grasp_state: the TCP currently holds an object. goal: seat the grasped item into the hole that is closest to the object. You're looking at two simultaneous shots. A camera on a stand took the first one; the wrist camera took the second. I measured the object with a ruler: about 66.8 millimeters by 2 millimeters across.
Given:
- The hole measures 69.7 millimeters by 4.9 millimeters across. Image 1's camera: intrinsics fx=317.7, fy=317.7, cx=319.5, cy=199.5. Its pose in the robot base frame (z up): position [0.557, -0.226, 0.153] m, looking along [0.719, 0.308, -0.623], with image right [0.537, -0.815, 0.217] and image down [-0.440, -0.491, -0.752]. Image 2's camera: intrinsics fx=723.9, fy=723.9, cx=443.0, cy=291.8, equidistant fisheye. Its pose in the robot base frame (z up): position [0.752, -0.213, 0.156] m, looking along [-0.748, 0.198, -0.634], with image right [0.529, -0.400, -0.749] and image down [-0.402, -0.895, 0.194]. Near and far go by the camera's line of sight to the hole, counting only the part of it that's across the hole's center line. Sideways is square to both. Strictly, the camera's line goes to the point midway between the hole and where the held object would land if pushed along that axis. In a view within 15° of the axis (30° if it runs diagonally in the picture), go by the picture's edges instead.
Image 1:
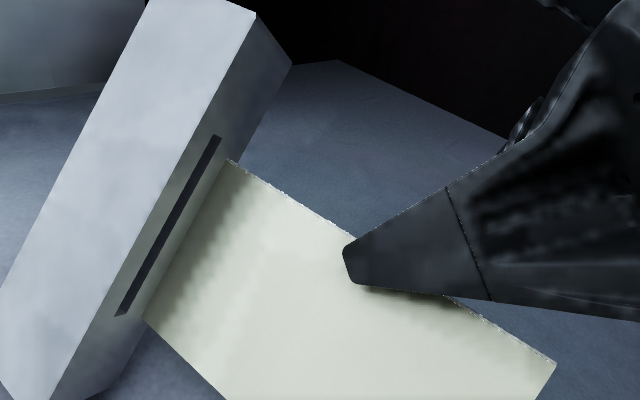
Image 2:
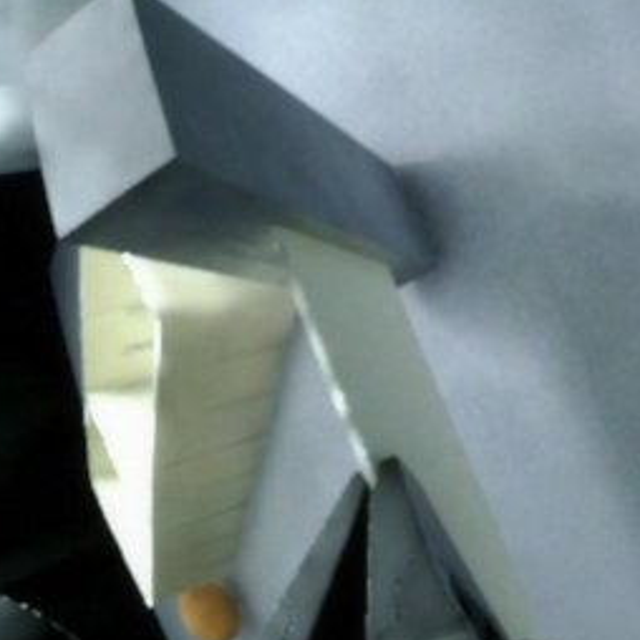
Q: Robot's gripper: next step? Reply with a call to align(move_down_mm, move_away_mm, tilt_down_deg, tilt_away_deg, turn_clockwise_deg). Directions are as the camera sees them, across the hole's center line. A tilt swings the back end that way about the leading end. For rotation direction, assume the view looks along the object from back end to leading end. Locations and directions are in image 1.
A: align(0.5, -11.2, 0, 1, 0)
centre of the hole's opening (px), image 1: x=168, y=227
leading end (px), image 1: x=184, y=238
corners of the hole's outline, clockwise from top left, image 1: x=213, y=133, x=222, y=138, x=126, y=313, x=113, y=317
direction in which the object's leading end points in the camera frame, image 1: [-0.81, -0.49, 0.32]
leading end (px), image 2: x=337, y=249
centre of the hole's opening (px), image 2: x=295, y=265
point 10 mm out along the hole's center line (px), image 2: x=309, y=301
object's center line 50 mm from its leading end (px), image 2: x=413, y=435
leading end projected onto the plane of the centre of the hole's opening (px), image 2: x=336, y=248
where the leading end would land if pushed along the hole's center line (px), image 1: x=183, y=238
